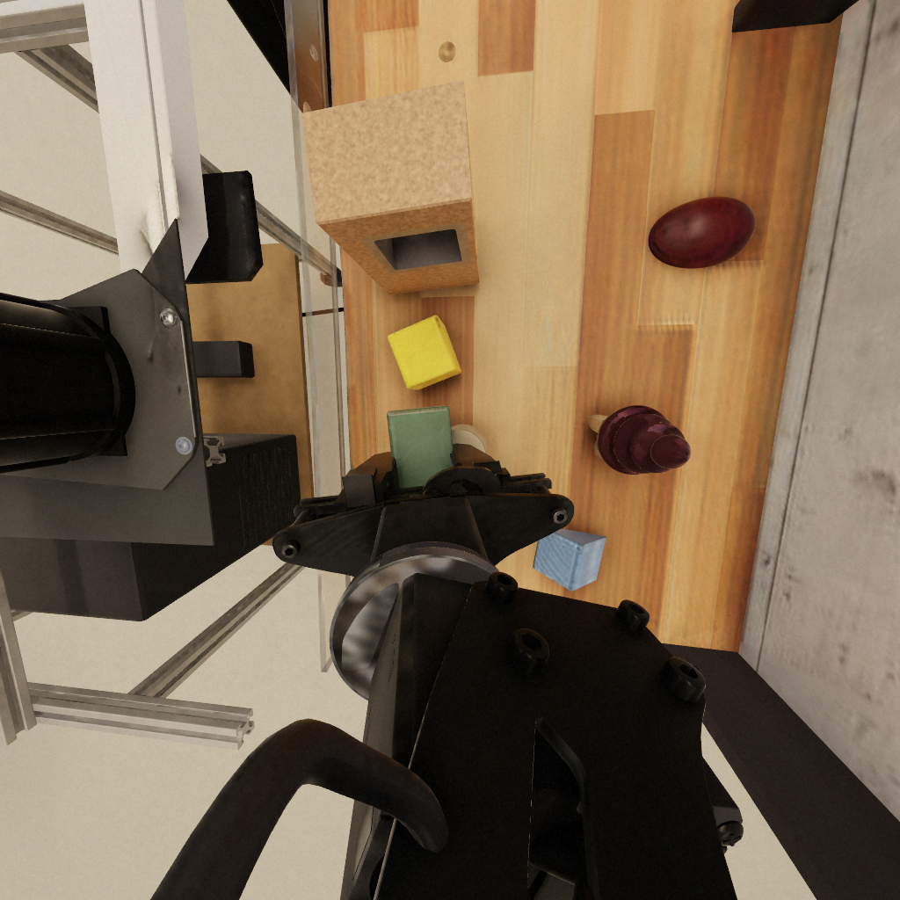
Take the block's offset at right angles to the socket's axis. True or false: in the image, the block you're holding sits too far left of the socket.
True
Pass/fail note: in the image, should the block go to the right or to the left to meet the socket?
To the right
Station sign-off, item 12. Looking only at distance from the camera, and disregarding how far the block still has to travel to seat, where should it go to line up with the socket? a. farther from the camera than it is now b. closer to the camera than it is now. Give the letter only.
b
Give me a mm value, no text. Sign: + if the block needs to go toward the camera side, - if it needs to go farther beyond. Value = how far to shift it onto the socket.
17.0
